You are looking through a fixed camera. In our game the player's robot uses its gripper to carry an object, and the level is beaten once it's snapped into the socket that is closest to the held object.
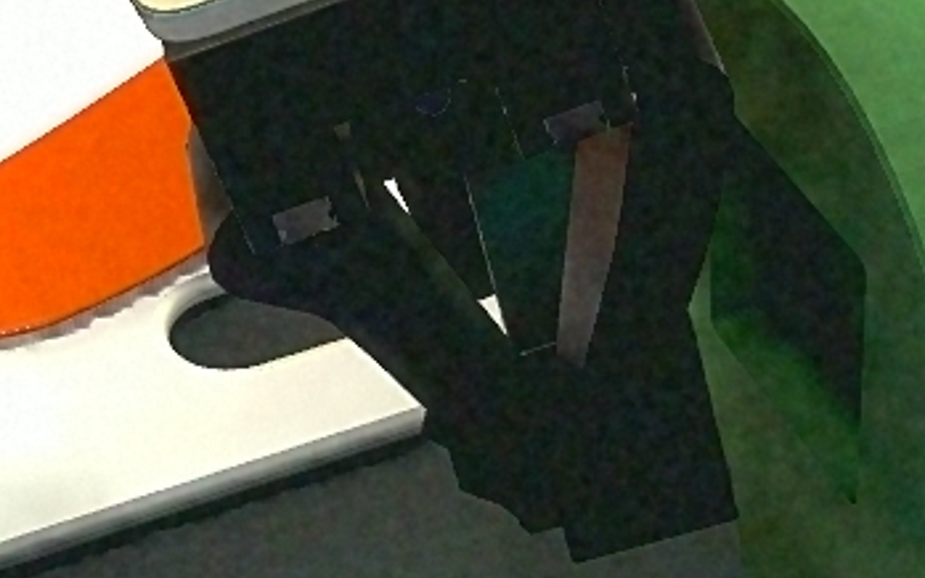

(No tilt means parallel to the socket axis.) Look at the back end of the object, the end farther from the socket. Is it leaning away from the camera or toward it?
Away
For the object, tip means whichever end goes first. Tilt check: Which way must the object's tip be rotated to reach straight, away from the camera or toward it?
The tip must be rotated 18° away from the camera.
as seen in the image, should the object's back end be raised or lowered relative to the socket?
it should be lowered.
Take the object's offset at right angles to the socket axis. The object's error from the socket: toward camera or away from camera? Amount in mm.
Away from camera, 2.8 mm.
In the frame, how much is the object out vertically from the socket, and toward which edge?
1.8 mm, toward the top edge
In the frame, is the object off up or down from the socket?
up
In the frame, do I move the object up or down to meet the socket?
down
